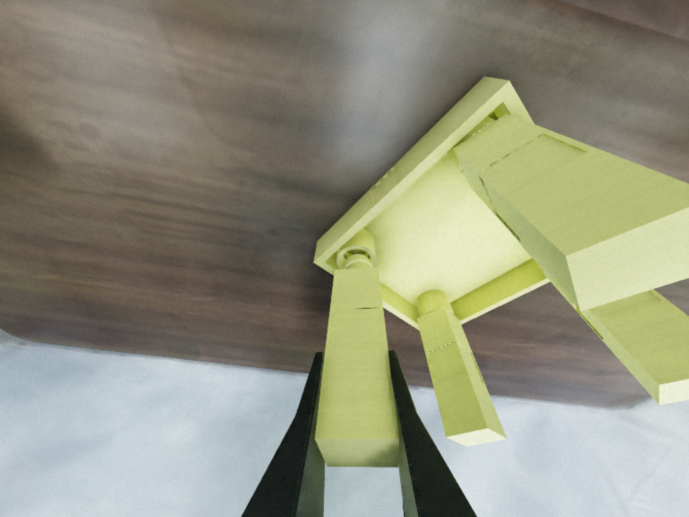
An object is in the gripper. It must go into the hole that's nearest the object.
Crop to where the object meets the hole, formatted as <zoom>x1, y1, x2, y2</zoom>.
<zoom>280, 210, 440, 370</zoom>
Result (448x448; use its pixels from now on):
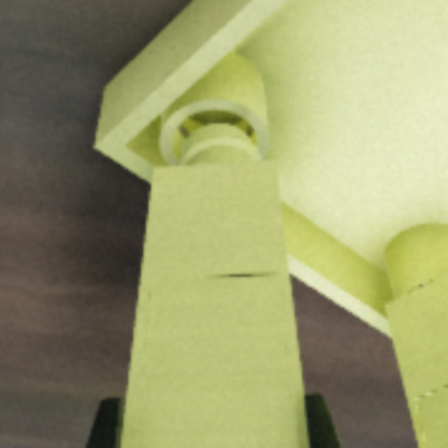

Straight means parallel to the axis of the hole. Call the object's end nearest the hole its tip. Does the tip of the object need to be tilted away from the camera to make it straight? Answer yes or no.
no

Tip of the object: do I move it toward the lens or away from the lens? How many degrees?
Toward the lens, 4.9°
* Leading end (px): (217, 151)
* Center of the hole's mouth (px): (214, 143)
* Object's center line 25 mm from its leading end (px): (218, 209)
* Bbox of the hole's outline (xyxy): [172, 109, 257, 174]
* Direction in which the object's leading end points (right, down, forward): [0.04, -0.57, 0.82]
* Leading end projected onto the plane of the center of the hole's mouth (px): (217, 142)
